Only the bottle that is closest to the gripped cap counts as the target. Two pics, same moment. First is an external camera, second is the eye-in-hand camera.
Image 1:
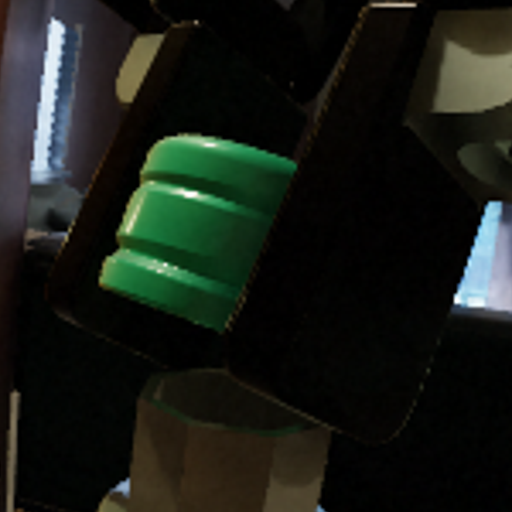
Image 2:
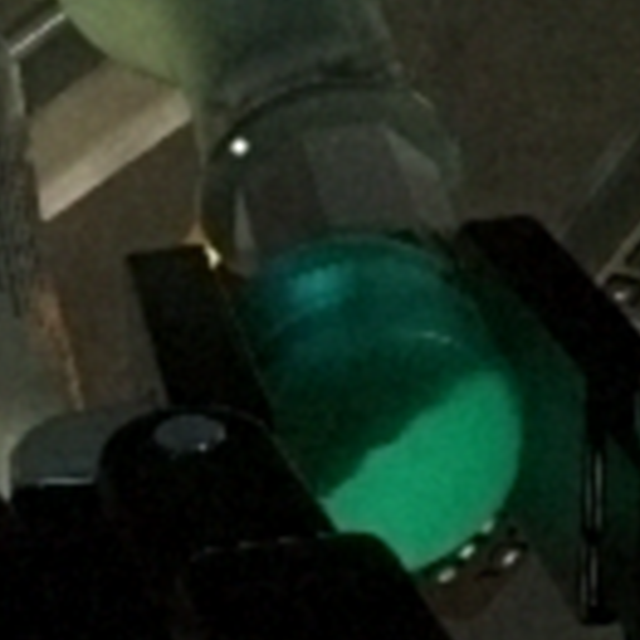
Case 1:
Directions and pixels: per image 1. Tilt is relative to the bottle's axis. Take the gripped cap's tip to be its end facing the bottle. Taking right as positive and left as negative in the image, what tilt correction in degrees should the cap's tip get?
13°

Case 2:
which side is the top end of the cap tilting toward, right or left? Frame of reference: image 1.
right

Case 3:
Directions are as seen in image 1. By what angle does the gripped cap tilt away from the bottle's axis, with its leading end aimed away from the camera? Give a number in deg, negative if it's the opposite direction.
-14

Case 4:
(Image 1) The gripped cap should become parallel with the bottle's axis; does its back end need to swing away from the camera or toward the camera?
Toward

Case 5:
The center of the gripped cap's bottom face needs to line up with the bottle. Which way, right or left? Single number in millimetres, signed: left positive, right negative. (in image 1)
-3

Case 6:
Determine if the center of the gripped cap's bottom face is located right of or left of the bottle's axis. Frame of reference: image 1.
Left

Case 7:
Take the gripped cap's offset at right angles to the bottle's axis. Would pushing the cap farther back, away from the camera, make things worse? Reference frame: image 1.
Yes

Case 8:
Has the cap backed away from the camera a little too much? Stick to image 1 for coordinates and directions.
Yes
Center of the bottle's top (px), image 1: (238, 398)
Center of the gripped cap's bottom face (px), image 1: (214, 330)
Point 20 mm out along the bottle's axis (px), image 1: (264, 205)
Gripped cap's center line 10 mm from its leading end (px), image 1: (247, 240)
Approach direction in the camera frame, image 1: [-0.12, 0.99, 0.10]
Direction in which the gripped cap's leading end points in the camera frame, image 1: [-0.35, 0.93, -0.13]
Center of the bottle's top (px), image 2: (365, 298)
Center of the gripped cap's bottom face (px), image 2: (342, 363)
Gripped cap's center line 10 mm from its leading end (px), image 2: (366, 418)
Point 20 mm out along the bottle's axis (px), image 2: (417, 463)
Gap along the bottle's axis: 7 mm
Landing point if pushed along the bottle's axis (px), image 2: (326, 312)
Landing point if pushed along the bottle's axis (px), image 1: (206, 389)

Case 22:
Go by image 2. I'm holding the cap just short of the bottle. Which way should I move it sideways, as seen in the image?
Right.

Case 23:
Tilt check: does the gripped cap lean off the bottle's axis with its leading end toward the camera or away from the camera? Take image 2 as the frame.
Away

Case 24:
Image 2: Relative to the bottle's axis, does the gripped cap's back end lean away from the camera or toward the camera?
Toward
